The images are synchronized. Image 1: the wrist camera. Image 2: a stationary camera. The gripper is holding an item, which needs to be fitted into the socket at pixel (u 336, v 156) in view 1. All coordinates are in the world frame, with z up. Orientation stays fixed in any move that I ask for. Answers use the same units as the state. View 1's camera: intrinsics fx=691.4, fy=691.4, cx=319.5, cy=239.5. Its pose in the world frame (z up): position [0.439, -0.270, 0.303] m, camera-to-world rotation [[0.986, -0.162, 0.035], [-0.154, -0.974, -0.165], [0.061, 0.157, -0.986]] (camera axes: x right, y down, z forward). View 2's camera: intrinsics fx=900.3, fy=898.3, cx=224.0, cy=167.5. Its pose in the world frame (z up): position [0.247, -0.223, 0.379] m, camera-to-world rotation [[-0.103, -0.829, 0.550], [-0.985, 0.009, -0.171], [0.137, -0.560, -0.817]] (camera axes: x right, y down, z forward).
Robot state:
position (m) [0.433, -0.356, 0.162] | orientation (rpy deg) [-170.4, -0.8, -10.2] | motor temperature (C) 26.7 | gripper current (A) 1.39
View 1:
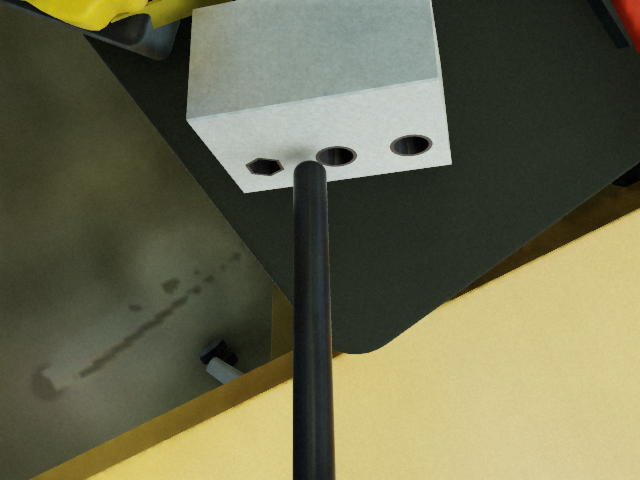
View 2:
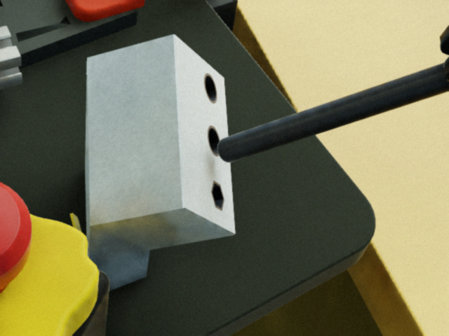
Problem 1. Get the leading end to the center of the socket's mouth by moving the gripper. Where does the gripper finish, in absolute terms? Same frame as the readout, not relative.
[0.442, -0.355, 0.157]
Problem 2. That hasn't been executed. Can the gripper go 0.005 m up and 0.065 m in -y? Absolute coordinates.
[0.433, -0.421, 0.167]
